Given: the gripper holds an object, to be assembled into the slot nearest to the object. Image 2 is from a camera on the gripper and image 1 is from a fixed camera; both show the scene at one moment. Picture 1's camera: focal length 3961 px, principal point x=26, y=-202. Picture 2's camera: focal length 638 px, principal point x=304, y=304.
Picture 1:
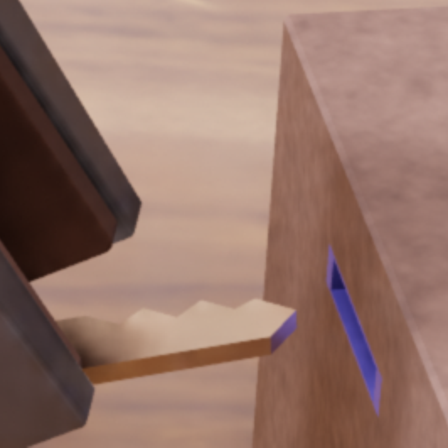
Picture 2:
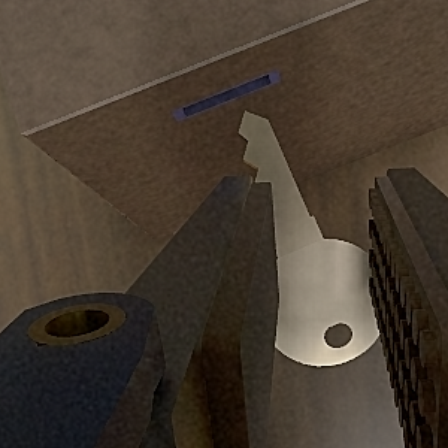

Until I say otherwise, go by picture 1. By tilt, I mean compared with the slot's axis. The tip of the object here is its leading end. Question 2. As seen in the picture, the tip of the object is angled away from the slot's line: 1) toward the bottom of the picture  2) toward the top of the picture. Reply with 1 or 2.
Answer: 2
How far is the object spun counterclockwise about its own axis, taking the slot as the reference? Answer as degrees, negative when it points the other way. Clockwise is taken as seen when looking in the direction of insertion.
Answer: -1
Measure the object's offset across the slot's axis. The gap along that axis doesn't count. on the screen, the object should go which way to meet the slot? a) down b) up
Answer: a
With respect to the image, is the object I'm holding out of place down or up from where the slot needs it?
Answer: up
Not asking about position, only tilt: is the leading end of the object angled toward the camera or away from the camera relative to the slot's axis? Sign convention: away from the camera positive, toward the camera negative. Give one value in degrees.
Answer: -3
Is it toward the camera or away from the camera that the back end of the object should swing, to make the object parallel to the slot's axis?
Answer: toward
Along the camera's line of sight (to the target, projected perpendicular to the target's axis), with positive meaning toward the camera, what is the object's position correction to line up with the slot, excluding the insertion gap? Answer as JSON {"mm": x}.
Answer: {"mm": -3.4}
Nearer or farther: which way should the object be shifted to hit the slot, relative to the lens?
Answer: Farther
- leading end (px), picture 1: x=296, y=320
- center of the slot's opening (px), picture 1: x=353, y=328
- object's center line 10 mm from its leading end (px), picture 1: x=181, y=337
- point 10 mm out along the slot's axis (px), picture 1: x=239, y=335
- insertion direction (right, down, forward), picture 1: [0.99, -0.04, 0.15]
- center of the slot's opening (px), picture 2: x=226, y=96
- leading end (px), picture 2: x=246, y=112
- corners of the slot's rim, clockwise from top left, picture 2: x=181, y=108, x=268, y=74, x=271, y=83, x=186, y=117
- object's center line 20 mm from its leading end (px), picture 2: x=290, y=220
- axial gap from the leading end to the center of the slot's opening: 5.6 mm
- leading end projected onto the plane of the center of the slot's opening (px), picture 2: x=235, y=83
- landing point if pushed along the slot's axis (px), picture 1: x=361, y=316
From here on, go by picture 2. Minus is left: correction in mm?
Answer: -2.2 mm
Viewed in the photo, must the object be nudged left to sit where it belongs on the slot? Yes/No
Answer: Yes
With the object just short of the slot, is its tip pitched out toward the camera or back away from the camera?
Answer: Out toward the camera
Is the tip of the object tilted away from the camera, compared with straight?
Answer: No
